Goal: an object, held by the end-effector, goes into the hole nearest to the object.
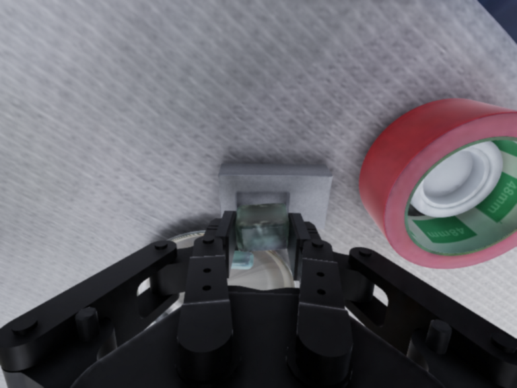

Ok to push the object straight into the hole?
Not yet. Roll the object 5° clockwise, as seen from its tail end. Then slide it straight in.
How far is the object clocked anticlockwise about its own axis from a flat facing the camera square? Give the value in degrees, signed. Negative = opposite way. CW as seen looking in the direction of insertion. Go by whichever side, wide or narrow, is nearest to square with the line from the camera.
+2
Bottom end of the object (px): [262, 215]
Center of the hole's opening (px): [262, 207]
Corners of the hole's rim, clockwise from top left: [234, 191], [290, 191], [287, 221], [235, 221]
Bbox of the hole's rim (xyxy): [234, 191, 290, 221]
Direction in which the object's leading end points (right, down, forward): [0.00, -0.47, 0.88]
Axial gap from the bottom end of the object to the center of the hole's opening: 10 mm
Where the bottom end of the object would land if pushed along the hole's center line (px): [261, 206]
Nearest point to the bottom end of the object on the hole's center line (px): [262, 215]
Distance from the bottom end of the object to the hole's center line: 0 mm
